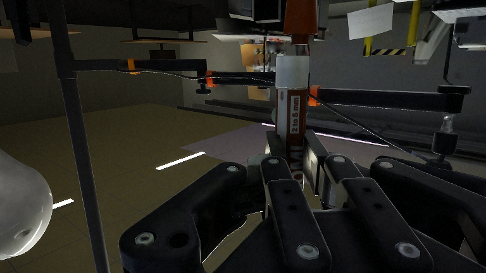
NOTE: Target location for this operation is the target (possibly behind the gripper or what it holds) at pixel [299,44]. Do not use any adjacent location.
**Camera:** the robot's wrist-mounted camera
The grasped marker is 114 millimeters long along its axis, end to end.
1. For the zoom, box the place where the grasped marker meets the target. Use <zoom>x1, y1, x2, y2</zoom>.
<zoom>250, 20, 350, 120</zoom>
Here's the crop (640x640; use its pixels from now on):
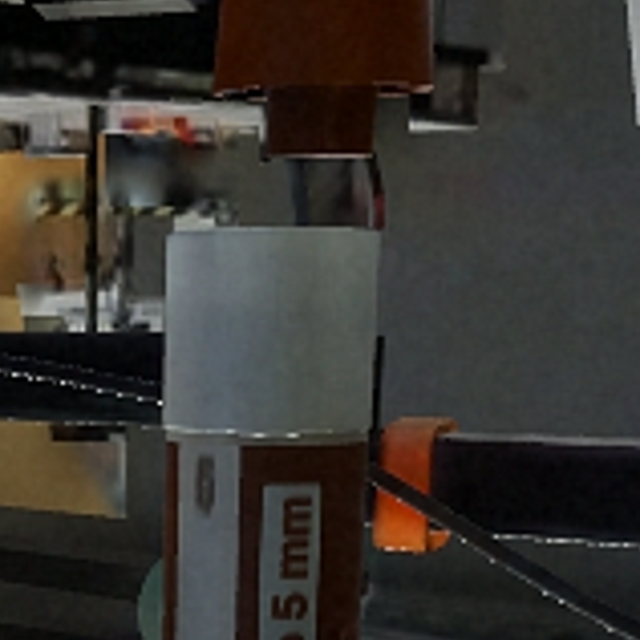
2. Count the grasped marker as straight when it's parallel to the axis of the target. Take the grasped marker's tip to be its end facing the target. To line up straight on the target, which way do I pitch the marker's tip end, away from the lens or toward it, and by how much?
Toward the lens, 3°
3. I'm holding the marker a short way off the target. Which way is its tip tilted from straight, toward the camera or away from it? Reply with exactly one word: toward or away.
away
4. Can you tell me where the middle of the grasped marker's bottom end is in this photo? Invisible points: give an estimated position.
(272,231)
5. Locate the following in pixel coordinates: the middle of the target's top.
(319,156)
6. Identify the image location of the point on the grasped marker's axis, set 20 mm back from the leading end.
(265,468)
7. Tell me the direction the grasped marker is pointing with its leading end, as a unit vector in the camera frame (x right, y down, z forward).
[-0.01, -0.97, -0.23]
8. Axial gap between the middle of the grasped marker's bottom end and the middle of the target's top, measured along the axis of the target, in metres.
0.006 m
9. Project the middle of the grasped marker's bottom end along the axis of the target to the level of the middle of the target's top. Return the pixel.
(274,155)
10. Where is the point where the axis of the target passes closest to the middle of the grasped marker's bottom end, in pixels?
(316,230)
